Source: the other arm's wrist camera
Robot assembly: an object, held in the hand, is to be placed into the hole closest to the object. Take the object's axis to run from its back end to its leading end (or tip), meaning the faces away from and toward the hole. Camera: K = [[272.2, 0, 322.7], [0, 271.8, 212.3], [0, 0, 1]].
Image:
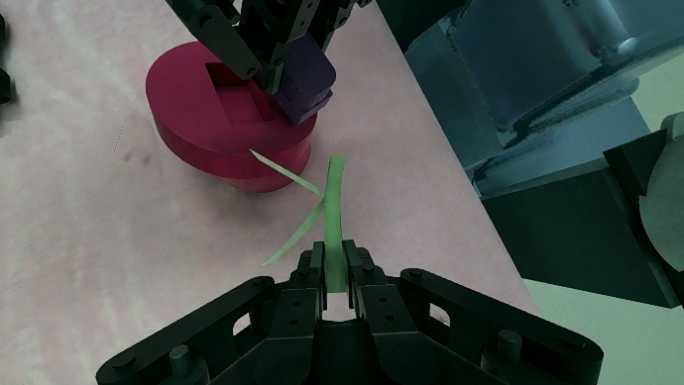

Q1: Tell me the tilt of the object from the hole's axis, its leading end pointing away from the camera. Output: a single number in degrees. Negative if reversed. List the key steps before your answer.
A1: If it were straight, the object would be seen about 54° from end-on
It's seen about 29° from end-on
Its back end leans 54 - 29 = 25° nearer to the camera, so its leading end points further from the camera
Answer: 25

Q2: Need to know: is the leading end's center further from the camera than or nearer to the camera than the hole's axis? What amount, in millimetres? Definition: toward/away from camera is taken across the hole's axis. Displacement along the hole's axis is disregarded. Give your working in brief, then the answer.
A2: Leading end at (285, 80), hole at (239, 91)
Gap along the axis ≈ 19.2 mm
Pushed straight in, it lands at (281, 101)
Its miss has a component of 1.1 px nearer to the camera
Scale that way ≈ 0.87 px/mm
Offset = 1.1 / 0.87 = 1.3 mm
Answer: nearer, 1.3 mm

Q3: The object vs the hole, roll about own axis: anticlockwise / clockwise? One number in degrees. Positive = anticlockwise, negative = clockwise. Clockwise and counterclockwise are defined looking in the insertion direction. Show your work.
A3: Across its leading end, its midline runs from (258, 44) to (311, 115)
Matched to the hole, that would run from (272, 39) to (298, 121)
So it's rolled about 21° anticlockwise
Answer: 21
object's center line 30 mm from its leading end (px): (292, 56)
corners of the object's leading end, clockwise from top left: (241, 54), (275, 34), (326, 104), (295, 126)
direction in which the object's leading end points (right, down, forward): [-0.28, 0.04, 0.96]
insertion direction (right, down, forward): [-0.29, 0.46, 0.84]
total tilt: 25°
